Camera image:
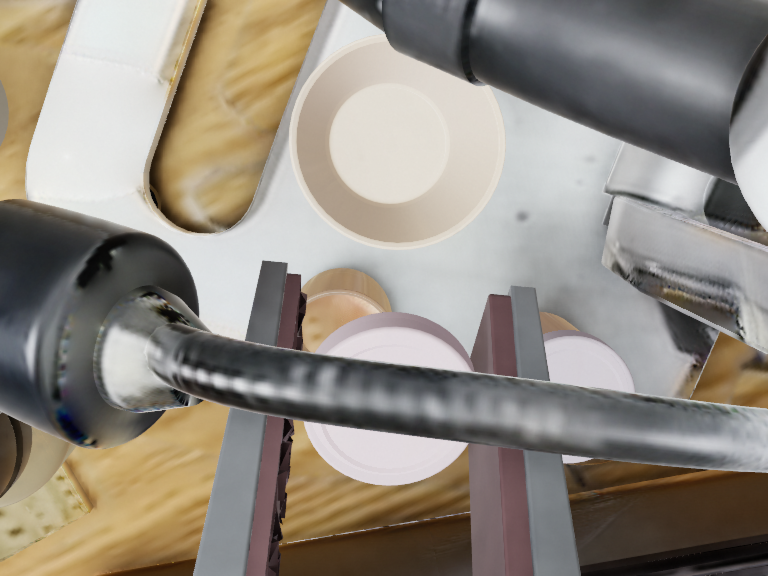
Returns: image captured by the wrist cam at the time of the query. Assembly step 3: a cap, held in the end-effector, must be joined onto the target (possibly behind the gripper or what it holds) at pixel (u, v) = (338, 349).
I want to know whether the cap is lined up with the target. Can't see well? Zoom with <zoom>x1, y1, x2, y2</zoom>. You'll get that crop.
<zoom>230, 210, 560, 540</zoom>
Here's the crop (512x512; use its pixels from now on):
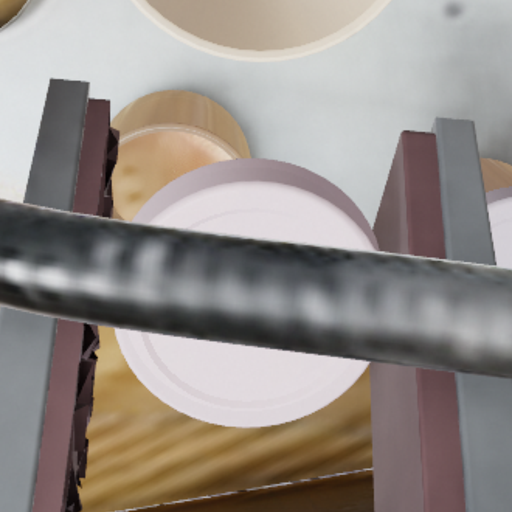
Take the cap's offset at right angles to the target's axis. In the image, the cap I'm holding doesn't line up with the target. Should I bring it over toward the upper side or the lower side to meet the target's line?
lower
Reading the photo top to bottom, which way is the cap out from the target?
Toward the top
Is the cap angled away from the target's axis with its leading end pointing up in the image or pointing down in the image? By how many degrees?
11.1° up
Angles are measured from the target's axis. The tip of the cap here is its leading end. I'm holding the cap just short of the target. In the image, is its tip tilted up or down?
Up
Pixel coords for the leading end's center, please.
(248, 280)
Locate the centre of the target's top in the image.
(168, 215)
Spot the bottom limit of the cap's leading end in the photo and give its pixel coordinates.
(247, 398)
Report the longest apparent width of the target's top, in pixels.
189
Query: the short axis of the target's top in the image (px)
181
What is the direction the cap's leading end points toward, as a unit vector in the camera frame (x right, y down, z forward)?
[-0.02, -0.35, 0.94]
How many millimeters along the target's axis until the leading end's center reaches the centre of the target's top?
Hard to tell when looking along the axis: roughly 33 to 50 mm. A side view would settle it.
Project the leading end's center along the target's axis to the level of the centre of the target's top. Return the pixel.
(234, 191)
